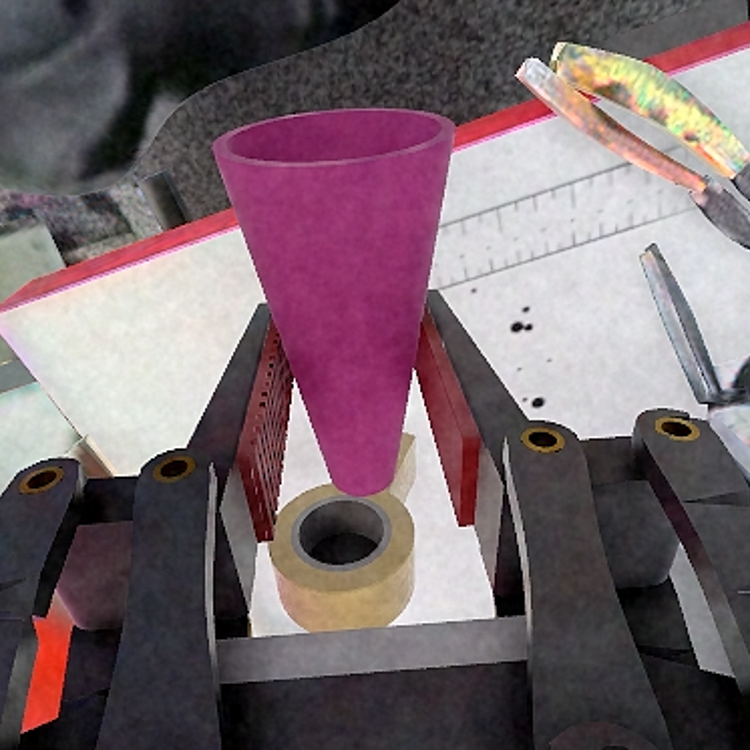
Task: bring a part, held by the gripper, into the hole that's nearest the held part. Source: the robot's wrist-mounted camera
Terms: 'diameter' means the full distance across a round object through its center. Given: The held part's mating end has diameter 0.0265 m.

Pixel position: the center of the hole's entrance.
(341, 530)

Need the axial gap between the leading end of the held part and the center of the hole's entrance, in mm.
26.8 mm

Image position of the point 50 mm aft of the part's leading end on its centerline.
(350, 341)

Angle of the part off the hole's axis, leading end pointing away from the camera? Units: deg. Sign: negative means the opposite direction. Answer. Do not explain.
5

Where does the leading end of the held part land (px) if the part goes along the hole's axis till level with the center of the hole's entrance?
(367, 528)

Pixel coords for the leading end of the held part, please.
(362, 471)

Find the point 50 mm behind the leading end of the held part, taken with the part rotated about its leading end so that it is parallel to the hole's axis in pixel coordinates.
(351, 333)

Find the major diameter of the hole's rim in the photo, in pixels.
86 px

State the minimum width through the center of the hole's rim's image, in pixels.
64 px

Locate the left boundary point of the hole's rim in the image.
(298, 534)

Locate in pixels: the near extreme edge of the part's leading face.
(365, 497)
